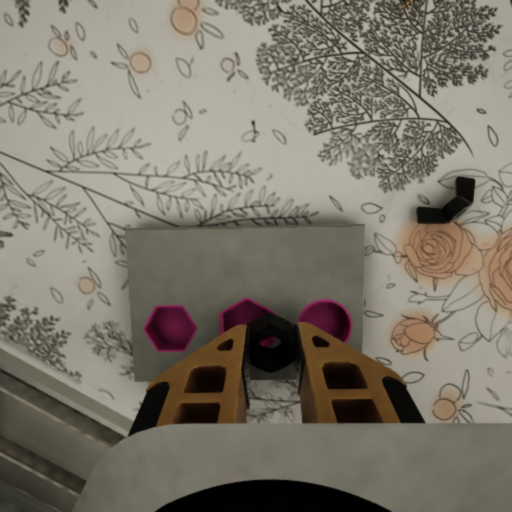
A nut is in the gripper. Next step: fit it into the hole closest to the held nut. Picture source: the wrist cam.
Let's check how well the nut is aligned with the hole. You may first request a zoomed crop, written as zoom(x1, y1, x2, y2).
zoom(190, 240, 340, 390)
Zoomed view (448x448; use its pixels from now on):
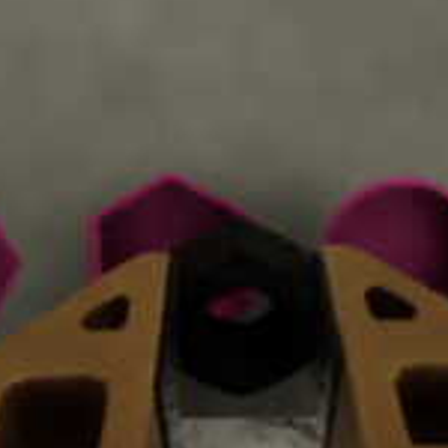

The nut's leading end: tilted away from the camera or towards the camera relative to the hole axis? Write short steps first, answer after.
Leading end at (237, 283)
10 mm back along its center line: (240, 328)
If it were straight, that would be at (240, 313)
The difference has a component of 15.6 px away from the camera
At about 8.18 px/mm, that's 15.6 / 8.18 = 1.9 mm
Its back end leans asin(1.9 / 10) = 11° that way, so its leading end points towards the camera
Answer: towards

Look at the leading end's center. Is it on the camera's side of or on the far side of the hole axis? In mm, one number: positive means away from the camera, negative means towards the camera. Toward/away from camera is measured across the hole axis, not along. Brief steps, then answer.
Leading end at (237, 283), hole at (171, 261)
Gap along the axis ≈ 9.4 mm
Pushed straight in, it lands at (235, 259)
Its miss has a component of 2.8 px towards the camera
Scale that way ≈ 7.07 px/mm
Offset = 2.8 / 7.07 = 0.4 mm
Answer: -0.4

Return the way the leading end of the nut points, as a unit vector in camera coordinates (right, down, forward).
[0.01, -0.30, 0.95]

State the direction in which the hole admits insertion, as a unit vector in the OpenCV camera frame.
[0.01, -0.11, 0.99]

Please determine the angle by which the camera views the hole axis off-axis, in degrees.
19
